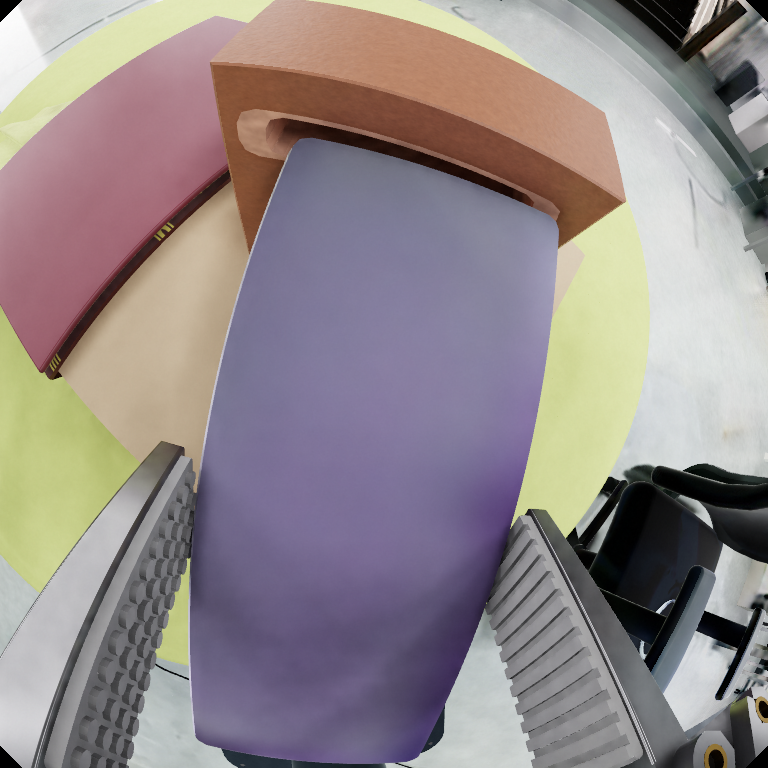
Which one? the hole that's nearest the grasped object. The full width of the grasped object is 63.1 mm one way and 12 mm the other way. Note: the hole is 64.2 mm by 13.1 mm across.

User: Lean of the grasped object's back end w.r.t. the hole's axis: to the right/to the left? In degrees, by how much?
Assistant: 0°
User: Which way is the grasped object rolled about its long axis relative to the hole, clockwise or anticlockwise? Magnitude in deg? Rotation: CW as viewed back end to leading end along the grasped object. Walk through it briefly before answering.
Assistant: Across its leading end, its midline runs from (300, 144) to (548, 223)
Matched to the hole, that would run from (300, 142) to (547, 224)
So it's rolled about 1° anticlockwise
So: 1° anticlockwise
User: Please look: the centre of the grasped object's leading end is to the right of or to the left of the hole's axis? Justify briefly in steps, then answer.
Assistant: Leading end at (433, 177), hole at (402, 167)
Gap along the axis ≈ 1.3 mm
Pushed straight in, it lands at (434, 173)
Its miss has a component of 32.3 px to the right
Scale that way ≈ 4.47 px/mm
Offset = 32.3 / 4.47 = 7.2 mm
So: Right
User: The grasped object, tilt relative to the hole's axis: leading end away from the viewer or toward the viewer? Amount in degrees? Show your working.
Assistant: If it were straight, the grasped object would be seen about 47° from end-on
It's seen about 53° from end-on
Its back end leans 53 - 47 = 6° away from the viewer, so its leading end points toward the viewer
So: 6° toward
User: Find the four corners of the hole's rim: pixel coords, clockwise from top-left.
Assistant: (264, 114), (541, 201), (513, 227), (267, 153)
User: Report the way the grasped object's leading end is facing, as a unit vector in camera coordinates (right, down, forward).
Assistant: [0.21, -0.98, 0.06]
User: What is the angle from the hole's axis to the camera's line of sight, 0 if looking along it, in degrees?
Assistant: 46
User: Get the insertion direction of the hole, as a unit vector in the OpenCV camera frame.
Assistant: [0.20, -0.97, 0.17]
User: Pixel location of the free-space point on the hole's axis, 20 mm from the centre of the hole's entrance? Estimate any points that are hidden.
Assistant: (384, 236)
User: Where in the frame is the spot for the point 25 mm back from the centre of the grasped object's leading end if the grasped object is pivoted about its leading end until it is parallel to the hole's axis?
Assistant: (415, 270)
